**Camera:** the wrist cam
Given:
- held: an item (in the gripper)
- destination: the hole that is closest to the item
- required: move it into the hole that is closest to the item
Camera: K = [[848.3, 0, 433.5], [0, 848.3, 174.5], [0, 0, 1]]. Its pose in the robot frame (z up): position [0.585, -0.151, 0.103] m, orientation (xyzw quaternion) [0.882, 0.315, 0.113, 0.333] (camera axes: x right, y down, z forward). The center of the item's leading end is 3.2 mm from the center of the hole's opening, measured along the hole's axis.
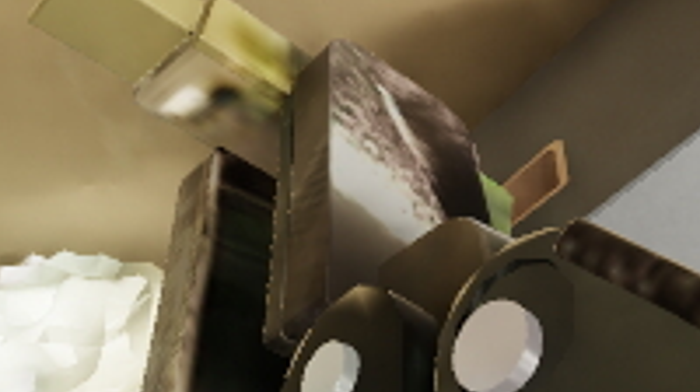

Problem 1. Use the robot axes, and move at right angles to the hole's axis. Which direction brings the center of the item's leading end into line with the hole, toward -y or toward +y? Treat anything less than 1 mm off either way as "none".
+y
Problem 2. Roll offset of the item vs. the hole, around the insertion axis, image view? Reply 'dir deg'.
cw 13
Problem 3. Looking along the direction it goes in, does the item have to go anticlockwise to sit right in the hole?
Yes
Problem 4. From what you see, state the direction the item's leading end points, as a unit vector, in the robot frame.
[0.99, -0.09, -0.09]
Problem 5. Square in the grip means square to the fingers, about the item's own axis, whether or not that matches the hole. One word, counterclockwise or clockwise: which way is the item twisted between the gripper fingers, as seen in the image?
clockwise
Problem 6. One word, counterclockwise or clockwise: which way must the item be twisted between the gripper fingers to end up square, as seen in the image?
counterclockwise
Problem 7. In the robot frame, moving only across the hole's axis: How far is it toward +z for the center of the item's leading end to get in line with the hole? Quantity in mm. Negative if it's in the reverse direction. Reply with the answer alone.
-4.1
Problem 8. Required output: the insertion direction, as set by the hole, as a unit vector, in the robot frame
[1.00, 0.00, 0.00]
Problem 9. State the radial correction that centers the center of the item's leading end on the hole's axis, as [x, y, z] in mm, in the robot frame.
[0.0, 5.5, -4.1]
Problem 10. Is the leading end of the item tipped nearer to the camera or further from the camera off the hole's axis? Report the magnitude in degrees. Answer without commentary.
7 degrees further
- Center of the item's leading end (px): [467, 234]
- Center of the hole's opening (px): [513, 200]
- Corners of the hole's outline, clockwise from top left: [472, 214], [553, 145], [559, 184], [474, 254]
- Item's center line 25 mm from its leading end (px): [315, 138]
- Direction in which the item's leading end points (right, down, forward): [0.71, 0.47, 0.52]
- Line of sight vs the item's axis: 55 degrees
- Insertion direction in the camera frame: [0.78, 0.48, 0.41]
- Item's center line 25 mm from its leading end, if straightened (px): [305, 138]
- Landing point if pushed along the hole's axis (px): [486, 245]
